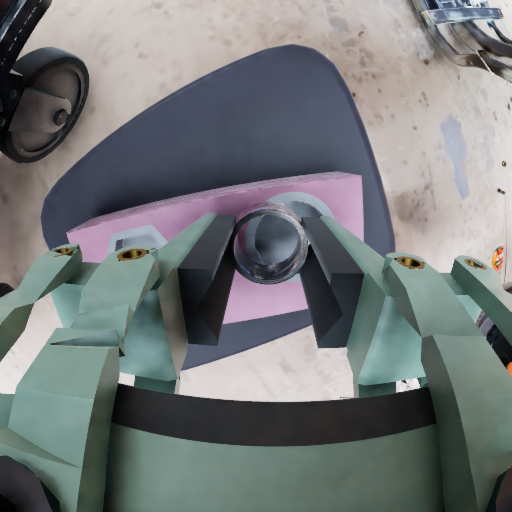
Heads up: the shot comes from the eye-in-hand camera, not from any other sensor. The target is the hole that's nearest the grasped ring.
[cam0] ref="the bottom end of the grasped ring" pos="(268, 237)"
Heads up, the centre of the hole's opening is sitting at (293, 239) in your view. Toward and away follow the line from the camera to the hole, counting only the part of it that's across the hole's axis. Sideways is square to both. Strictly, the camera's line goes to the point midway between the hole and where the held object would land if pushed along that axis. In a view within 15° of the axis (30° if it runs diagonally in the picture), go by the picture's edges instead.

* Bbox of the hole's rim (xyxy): [254, 201, 329, 274]
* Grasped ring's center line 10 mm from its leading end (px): (268, 245)
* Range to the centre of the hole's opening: 11.2 cm
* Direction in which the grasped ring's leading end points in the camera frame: [0.04, -0.37, 0.93]
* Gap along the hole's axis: 0.0038 m
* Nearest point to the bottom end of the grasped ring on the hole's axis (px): (295, 242)
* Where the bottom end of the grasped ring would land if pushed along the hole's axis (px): (266, 234)

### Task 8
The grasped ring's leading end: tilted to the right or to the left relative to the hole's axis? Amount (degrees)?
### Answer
7° right

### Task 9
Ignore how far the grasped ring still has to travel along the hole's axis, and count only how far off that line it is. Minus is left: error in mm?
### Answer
-8.6 mm

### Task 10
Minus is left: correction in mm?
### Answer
8.6 mm

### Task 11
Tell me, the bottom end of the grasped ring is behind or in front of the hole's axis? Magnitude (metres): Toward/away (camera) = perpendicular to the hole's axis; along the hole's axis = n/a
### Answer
0.0083 m in front

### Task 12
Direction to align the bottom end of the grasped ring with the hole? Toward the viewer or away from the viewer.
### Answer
Away
